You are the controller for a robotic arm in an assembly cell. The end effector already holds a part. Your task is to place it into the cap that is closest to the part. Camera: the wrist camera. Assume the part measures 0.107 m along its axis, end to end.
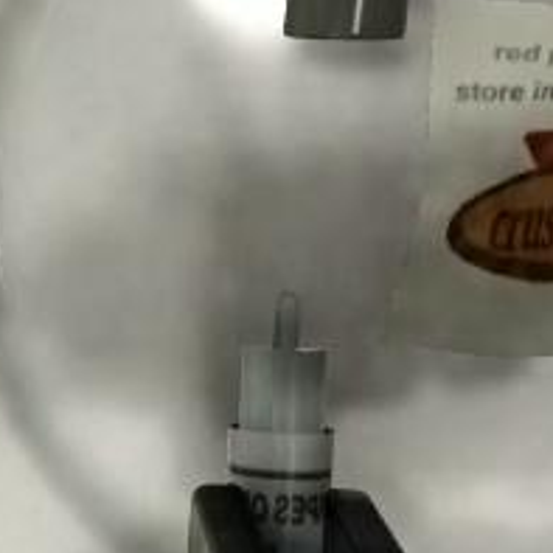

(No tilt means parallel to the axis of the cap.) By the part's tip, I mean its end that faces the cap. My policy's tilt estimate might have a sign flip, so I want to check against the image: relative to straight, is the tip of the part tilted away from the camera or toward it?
The tip is tilted away from the camera.
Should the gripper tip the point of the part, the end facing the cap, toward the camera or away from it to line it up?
Toward the camera
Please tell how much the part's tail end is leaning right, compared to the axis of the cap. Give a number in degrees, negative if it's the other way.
2.4
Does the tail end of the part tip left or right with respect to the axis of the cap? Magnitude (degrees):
right, 2.4°
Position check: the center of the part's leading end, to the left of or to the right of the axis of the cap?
left
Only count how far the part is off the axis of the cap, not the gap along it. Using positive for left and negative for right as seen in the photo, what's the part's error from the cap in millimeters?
+4 mm
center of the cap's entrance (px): [343, 38]
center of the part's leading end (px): [288, 290]
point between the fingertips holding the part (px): [272, 551]
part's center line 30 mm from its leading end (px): [276, 510]
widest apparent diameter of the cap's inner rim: 98 px
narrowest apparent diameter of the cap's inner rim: 3 px
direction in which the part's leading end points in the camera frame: [0.02, -0.99, -0.13]
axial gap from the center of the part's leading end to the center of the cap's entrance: 32 mm
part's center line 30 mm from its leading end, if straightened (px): [269, 497]
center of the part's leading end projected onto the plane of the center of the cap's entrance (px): [312, 38]
